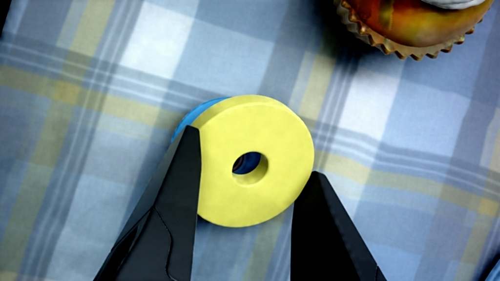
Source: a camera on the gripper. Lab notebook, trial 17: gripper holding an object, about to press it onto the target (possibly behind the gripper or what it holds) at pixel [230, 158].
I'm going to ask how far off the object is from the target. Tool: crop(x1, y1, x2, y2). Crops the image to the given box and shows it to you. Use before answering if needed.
crop(100, 70, 310, 280)
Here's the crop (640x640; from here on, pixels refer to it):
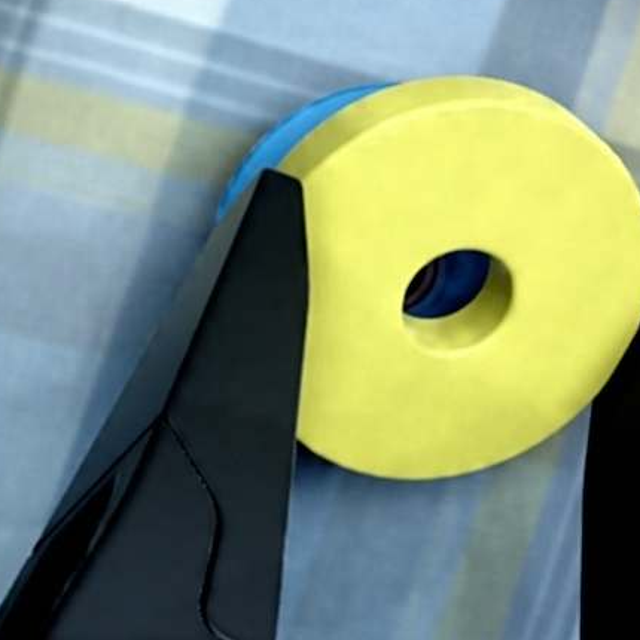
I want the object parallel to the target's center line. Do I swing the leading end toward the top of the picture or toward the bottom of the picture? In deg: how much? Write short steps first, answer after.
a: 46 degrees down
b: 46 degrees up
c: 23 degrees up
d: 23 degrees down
Leading end at [435, 268]
10 mm back along its center line: [465, 313]
If it were straight, that would be at [451, 275]
The difference has a component of 38.2 px toward the bottom of the picture
At about 9.91 px/mm, that's 38.2 / 9.91 = 3.9 mm
Its tail end leans asin(3.9 / 10) = 23° that way, so its leading end points toward the top of the picture
Answer: d
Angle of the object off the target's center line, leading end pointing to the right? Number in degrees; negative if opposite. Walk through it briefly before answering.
Leading end at [435, 268]
10 mm back along its center line: [465, 313]
If it were straight, that would be at [451, 275]
The difference has a component of 15.7 px to the right
At about 9.82 px/mm, that's 15.7 / 9.82 = 1.6 mm
Its tail end leans asin(1.6 / 10) = 9° that way, so its leading end points to the left
Answer: -9
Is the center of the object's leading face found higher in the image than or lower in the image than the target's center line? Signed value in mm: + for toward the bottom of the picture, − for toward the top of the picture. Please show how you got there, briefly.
Leading end at [435, 268], target at [398, 269]
Gap along the axis ≈ 14.8 mm
Pushed straight on, it lands at [416, 259]
Its miss has a component of 9.2 px toward the top of the picture
Scale that way ≈ 8.42 px/mm
Offset = 9.2 / 8.42 = 1.1 mm
Answer: -1.1
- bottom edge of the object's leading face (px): [411, 441]
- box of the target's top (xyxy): [208, 82, 577, 454]
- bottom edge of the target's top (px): [398, 455]
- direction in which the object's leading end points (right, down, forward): [-0.31, -0.41, 0.86]
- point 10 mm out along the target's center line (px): [409, 275]
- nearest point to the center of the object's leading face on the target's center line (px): [415, 279]
